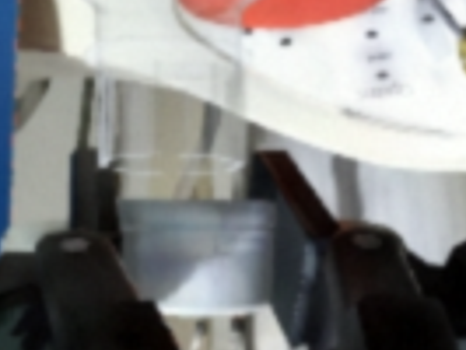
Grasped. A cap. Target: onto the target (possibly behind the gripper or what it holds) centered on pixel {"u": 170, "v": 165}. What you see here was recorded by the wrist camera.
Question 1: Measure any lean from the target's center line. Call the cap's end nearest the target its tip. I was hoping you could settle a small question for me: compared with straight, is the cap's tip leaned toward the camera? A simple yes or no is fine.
Yes

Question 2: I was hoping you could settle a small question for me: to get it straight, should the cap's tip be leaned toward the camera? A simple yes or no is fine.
No

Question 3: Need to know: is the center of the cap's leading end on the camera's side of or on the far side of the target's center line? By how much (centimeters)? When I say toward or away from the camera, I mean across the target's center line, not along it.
Can't tell exactly from this view: probably between 0.20 cm to the far side and 2.00 cm to the far side. A closer look or another angle would help.

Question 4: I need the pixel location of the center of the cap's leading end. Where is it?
[190, 201]

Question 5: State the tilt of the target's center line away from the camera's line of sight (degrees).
82 deg

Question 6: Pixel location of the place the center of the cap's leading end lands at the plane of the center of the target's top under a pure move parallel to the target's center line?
[191, 171]
